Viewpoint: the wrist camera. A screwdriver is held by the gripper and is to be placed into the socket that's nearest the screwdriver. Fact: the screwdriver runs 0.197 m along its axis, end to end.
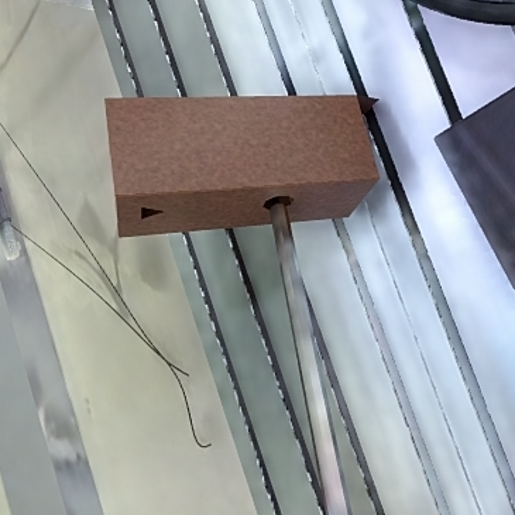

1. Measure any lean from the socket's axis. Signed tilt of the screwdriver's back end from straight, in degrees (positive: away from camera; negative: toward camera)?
-19°

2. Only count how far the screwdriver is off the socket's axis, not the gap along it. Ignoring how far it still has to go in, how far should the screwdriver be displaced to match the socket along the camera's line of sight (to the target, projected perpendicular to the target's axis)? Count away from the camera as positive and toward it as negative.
-2.5 mm

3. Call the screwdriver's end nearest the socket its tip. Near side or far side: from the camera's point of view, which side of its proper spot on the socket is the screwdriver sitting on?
Far side

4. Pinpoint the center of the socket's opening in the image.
(278, 202)

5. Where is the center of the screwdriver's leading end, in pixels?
(278, 209)

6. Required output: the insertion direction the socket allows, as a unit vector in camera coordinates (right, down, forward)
[-0.21, -0.92, 0.33]

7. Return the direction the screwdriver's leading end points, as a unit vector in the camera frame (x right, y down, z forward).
[-0.17, -0.77, 0.62]

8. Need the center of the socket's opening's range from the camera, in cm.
18.6 cm

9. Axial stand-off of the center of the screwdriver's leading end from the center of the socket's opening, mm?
1.3 mm

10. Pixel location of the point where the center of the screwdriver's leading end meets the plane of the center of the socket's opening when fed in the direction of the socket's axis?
(277, 206)
